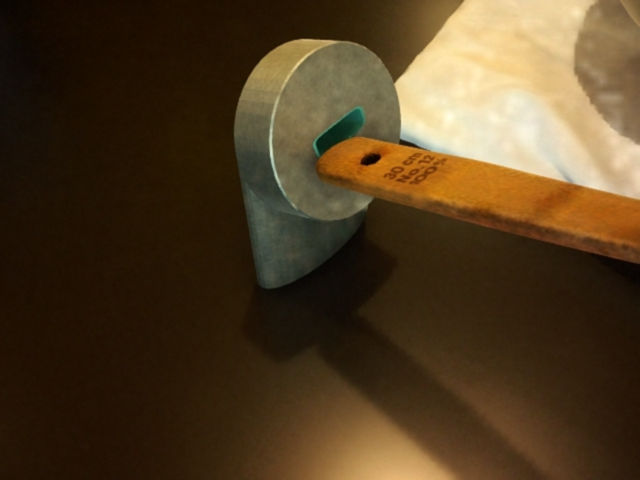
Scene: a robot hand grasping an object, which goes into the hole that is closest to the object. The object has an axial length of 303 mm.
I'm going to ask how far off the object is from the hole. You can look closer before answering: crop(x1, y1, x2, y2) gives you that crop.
crop(240, 0, 550, 310)
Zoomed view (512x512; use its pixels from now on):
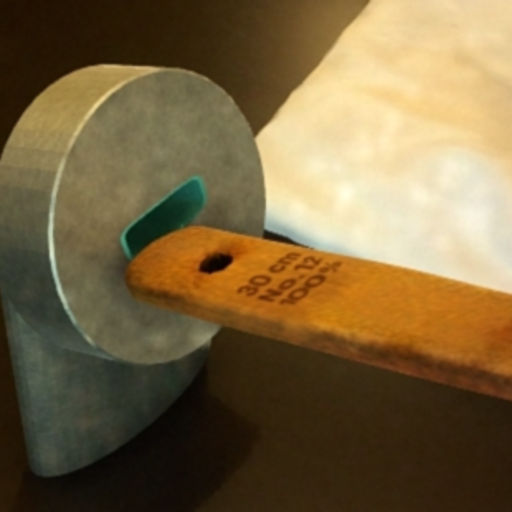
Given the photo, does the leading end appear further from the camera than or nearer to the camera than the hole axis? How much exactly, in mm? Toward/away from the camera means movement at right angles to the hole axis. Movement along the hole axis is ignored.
Nearer, 4.3 mm
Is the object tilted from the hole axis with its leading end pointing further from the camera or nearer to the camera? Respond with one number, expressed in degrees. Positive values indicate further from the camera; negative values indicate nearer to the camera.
0
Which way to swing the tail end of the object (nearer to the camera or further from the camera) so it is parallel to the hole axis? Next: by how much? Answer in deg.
0 degrees
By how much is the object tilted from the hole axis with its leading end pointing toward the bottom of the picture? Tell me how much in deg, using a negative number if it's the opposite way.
-2
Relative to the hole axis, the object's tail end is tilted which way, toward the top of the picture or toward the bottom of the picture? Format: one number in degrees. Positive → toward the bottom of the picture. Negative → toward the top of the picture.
2
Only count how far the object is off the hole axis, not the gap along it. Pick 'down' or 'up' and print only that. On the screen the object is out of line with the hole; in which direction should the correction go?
up
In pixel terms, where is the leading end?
(151, 260)
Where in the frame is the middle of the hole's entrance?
(165, 220)
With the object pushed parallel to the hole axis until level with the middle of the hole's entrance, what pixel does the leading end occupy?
(144, 258)
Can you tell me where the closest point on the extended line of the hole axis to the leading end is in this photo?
(172, 221)
